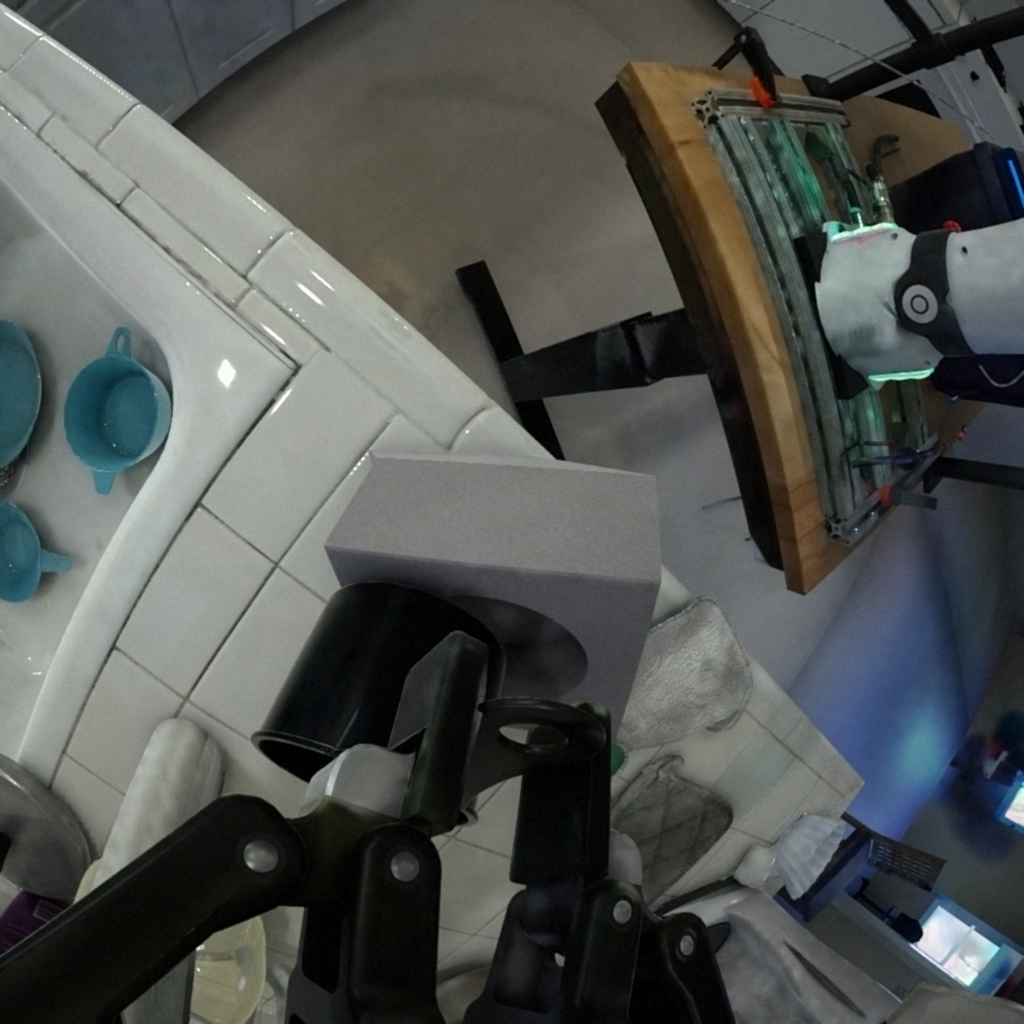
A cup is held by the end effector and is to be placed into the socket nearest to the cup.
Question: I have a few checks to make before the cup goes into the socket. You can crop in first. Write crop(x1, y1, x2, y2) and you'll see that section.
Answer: crop(190, 390, 730, 930)
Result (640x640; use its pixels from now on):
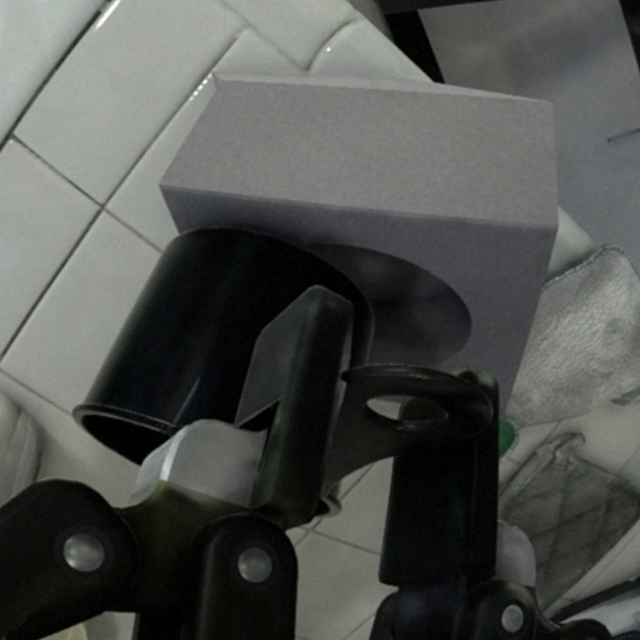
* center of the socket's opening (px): [356, 316]
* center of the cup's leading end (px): [267, 294]
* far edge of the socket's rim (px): [336, 362]
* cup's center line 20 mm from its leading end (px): [247, 348]
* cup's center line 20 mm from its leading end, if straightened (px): [247, 347]
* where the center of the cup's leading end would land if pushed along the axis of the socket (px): [270, 284]

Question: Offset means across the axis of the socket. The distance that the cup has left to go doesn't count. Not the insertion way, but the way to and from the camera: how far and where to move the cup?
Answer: 3 mm farther from the camera

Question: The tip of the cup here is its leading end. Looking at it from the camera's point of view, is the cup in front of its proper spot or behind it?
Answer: front

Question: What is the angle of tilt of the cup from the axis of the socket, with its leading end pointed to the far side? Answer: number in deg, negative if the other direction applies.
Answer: -2

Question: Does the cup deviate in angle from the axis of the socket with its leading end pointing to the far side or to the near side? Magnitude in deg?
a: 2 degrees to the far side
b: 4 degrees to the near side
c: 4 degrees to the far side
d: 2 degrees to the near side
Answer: d
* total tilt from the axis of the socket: 2 degrees
